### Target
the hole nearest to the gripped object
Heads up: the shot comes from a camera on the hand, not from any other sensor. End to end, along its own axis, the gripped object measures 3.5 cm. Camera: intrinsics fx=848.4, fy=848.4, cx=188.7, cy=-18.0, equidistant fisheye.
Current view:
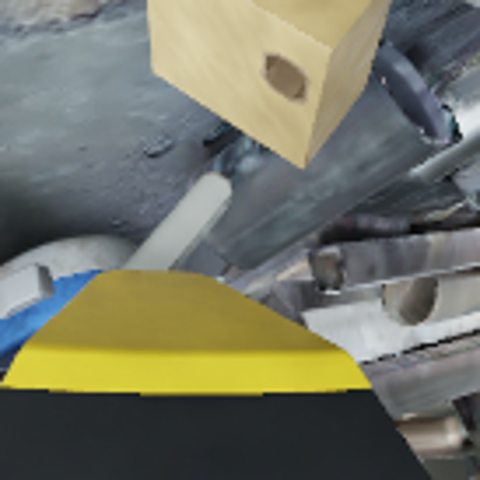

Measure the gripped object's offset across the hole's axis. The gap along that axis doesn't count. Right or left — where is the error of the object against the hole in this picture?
Right
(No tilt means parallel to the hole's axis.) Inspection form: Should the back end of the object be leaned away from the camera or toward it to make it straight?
The back end should be leaned 17° away from the camera.
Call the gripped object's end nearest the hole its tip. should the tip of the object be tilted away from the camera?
no
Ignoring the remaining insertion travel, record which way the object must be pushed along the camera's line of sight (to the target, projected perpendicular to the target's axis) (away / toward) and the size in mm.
Away, 5.1 mm
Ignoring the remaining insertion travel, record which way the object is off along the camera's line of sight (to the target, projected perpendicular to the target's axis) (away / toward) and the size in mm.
Toward, 5.1 mm
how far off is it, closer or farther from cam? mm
closer, 5.1 mm
